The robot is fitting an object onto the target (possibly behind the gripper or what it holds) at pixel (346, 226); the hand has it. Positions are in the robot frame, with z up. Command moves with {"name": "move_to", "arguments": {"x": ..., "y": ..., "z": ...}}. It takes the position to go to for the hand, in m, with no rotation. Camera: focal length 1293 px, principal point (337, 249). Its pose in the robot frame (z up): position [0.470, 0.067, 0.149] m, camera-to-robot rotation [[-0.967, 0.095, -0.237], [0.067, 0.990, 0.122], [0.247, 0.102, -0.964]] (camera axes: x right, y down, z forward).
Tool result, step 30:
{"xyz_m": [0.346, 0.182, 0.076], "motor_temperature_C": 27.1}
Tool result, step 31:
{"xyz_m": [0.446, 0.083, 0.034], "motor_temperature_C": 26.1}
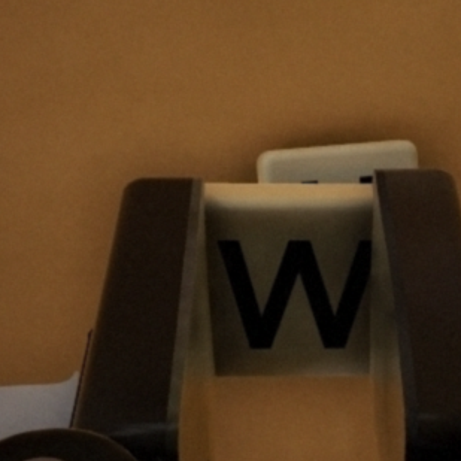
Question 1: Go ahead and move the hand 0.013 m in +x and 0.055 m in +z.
{"name": "move_to", "arguments": {"x": 0.459, "y": 0.083, "z": 0.089}}
